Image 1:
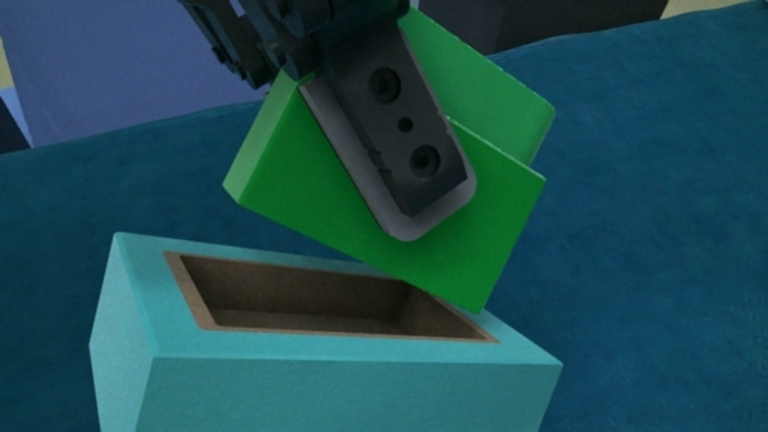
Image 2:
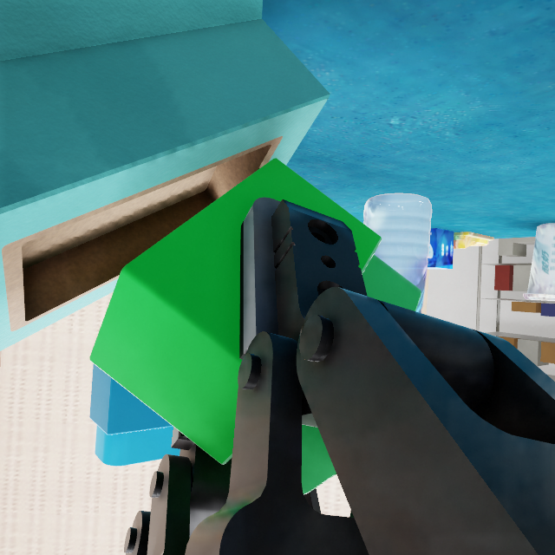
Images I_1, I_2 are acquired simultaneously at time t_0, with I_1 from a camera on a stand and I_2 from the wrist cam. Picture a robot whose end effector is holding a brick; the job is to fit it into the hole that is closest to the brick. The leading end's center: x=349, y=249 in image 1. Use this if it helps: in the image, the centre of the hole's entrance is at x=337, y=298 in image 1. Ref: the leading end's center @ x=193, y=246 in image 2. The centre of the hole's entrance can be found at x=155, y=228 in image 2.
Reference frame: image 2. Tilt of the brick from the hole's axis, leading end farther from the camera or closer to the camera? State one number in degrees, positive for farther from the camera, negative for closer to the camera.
-4

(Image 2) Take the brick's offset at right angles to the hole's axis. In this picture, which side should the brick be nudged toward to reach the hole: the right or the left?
It should be nudged toward the left.

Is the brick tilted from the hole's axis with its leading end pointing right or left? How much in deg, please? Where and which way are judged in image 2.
left, 14 deg

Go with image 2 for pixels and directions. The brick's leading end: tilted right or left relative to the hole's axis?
left

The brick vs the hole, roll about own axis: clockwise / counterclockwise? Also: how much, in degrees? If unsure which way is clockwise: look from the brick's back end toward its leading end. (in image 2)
clockwise, 11 deg
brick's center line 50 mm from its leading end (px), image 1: x=444, y=61
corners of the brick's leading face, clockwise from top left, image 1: x=221, y=185, x=424, y=280, x=480, y=316, x=237, y=204
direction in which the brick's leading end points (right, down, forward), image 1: [-0.45, 0.89, -0.01]
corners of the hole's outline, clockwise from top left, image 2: x=21, y=244, x=272, y=143, x=229, y=219, x=25, y=322
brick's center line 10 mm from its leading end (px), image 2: x=226, y=271
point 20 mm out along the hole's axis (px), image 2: x=205, y=290
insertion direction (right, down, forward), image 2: [-0.63, -0.76, 0.14]
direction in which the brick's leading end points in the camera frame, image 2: [-0.79, -0.61, 0.04]
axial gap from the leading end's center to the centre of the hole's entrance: 10 mm
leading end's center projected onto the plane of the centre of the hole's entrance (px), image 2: x=166, y=213
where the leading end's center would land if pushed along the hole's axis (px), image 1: x=337, y=290

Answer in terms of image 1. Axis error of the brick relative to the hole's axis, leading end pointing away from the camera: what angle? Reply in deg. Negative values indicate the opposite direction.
-10

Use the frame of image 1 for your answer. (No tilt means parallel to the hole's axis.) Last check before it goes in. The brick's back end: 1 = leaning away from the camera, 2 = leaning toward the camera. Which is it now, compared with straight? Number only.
1
